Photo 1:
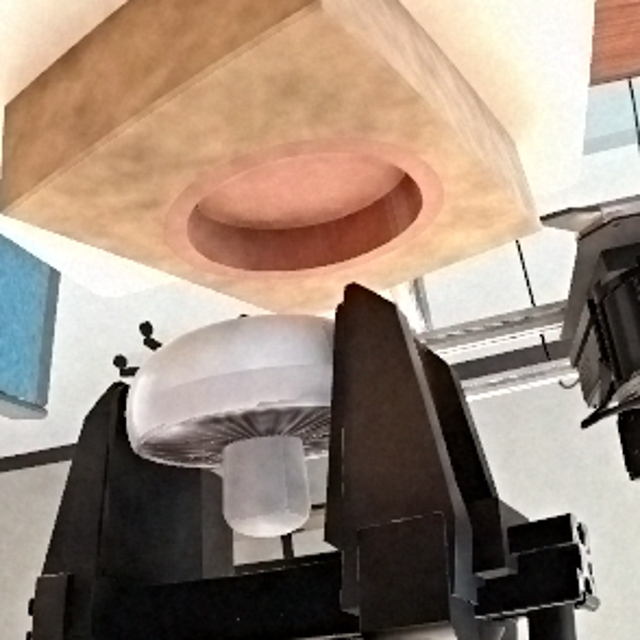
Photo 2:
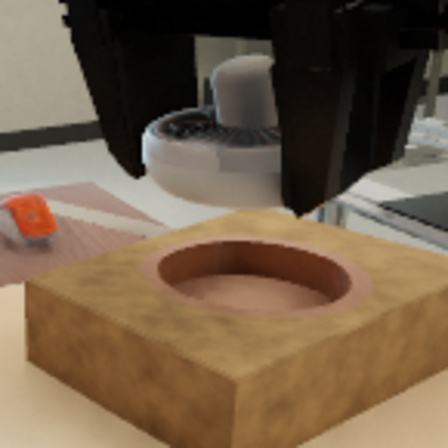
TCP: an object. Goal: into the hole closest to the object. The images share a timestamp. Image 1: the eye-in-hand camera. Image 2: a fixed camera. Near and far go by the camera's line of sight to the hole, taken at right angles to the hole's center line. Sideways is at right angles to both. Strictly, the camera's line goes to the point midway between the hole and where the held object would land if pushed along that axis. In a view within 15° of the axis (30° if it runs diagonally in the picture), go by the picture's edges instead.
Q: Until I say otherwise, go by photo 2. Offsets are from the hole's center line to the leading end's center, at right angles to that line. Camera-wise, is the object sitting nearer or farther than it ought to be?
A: nearer

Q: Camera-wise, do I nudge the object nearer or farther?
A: farther

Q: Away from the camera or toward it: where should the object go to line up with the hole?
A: Away from it

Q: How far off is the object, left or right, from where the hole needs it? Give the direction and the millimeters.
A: 3 mm left

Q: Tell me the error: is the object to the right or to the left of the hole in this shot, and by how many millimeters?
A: To the left, 3 millimeters
